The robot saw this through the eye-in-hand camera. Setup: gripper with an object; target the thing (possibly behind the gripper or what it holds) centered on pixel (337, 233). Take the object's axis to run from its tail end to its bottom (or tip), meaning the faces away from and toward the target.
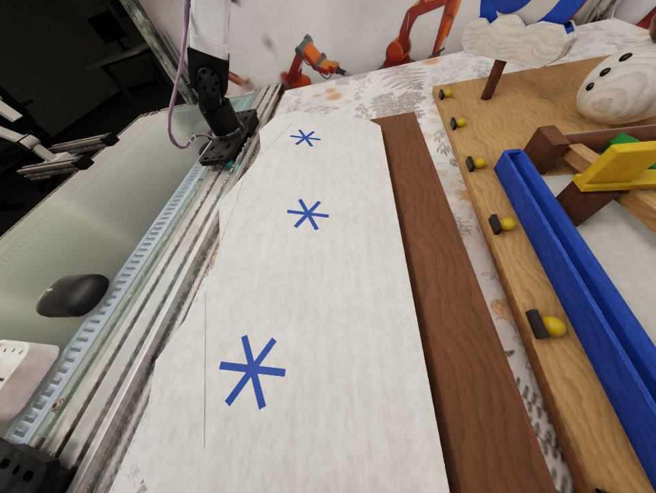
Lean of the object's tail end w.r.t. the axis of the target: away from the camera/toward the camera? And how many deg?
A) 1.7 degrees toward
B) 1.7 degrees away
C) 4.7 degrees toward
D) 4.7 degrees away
C
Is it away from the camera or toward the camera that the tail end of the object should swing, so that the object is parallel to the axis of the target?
Away
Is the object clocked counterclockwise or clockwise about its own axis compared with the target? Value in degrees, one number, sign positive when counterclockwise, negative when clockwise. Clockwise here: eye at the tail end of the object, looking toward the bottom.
0.2
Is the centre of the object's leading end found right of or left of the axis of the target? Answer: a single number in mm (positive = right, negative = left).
-17.4
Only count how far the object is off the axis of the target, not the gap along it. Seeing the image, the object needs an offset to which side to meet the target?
The right
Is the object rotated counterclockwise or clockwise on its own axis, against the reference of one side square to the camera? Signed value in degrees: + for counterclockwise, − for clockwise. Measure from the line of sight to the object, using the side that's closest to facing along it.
-0.8
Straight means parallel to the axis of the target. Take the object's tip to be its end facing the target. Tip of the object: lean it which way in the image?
Right
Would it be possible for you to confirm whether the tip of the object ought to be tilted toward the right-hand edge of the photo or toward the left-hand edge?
It ought to be tilted toward the right-hand edge.
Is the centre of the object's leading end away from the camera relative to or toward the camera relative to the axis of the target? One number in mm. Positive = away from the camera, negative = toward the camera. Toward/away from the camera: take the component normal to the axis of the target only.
4.2
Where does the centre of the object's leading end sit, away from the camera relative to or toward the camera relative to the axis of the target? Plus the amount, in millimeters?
4.2 mm away
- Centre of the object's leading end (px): (308, 218)
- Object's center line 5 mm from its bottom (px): (309, 213)
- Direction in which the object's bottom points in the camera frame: [-0.07, 0.56, 0.82]
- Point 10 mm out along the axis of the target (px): (335, 226)
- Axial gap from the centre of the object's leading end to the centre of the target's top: 22.7 mm
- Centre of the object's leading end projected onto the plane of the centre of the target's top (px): (315, 235)
